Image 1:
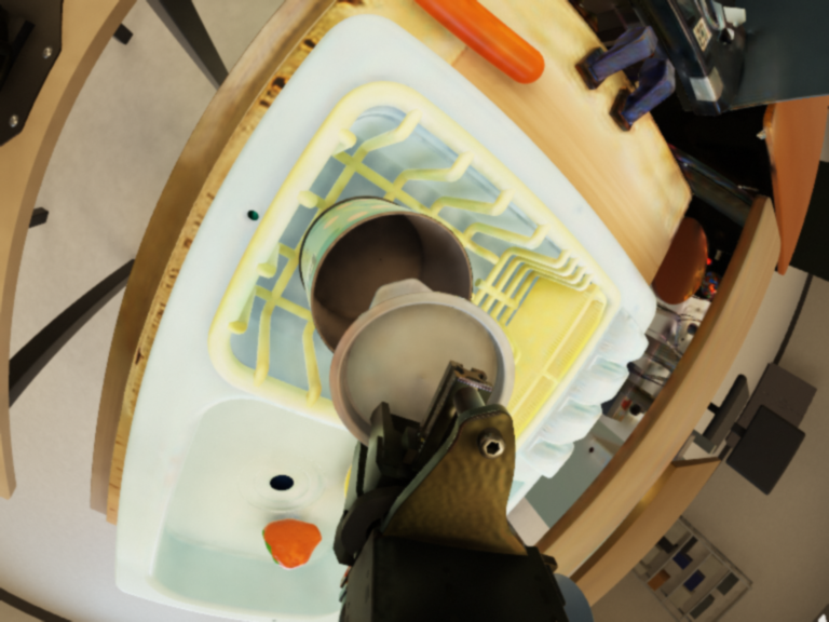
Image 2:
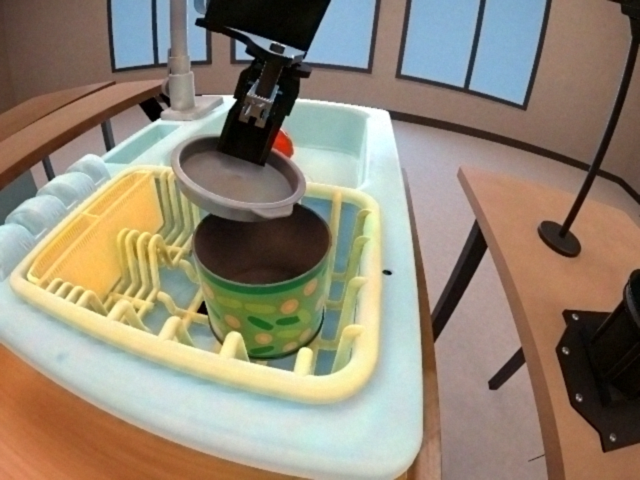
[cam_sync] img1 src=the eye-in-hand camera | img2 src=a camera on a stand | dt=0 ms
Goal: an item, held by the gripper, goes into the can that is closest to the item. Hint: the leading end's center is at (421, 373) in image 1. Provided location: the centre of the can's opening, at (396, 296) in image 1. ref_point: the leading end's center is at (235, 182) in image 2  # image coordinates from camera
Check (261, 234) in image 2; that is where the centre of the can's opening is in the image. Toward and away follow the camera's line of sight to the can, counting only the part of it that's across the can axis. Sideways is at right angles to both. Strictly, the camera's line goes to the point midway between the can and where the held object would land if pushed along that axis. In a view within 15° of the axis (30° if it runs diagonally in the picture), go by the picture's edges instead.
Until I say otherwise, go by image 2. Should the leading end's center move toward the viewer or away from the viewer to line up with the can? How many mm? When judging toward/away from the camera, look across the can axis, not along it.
24 mm toward

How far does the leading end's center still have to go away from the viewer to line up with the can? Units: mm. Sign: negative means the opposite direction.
-24
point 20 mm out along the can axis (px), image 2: (259, 196)

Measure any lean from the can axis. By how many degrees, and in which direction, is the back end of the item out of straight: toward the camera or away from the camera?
4.0°, toward the camera

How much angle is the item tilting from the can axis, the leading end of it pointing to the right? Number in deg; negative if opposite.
-17.1

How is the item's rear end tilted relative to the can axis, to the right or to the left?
right
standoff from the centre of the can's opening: 14 mm
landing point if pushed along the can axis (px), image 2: (237, 207)
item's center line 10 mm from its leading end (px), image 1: (424, 385)
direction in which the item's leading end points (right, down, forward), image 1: [-0.07, -0.26, 0.96]
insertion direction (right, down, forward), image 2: [-0.08, 0.78, 0.63]
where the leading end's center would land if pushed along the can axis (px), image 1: (408, 356)
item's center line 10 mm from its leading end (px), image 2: (240, 165)
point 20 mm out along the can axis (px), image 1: (415, 317)
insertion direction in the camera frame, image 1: [-0.34, -0.36, 0.87]

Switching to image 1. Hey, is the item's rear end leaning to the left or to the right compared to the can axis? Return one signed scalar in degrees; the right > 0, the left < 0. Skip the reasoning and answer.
-8.8

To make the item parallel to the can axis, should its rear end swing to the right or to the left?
right
